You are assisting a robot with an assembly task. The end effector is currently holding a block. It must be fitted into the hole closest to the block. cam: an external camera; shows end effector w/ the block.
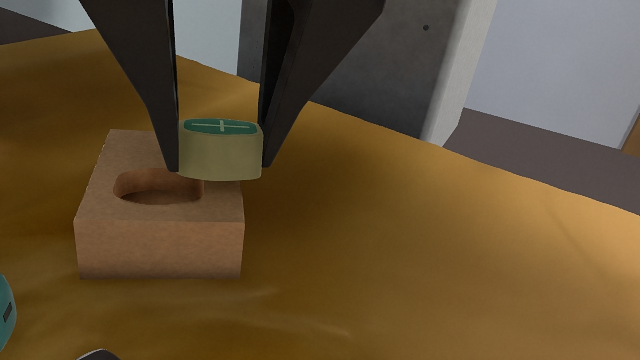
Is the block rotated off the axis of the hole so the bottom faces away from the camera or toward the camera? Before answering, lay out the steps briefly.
If it were straight, the block would be seen about 60° from end-on
It's seen about 70° from end-on
Its top leans 70 - 60 = 10° away from the camera, so its bottom points toward the camera
=> Toward
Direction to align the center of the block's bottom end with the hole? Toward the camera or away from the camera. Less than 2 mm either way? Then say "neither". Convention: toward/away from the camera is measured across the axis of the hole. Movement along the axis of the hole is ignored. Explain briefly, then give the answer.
Bottom at (218, 168), hole at (159, 185)
Gap along the axis ≈ 7.5 mm
Pushed straight in, it lands at (217, 186)
Its miss has a component of 0.6 px away from the camera
Scale that way ≈ 1.45 px/mm
Offset = 0.6 / 1.45 = 0.4 mm
=> neither
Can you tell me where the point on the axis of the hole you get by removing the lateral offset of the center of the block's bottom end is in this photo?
(159, 167)
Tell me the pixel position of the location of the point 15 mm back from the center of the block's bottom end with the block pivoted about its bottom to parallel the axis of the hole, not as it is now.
(221, 131)
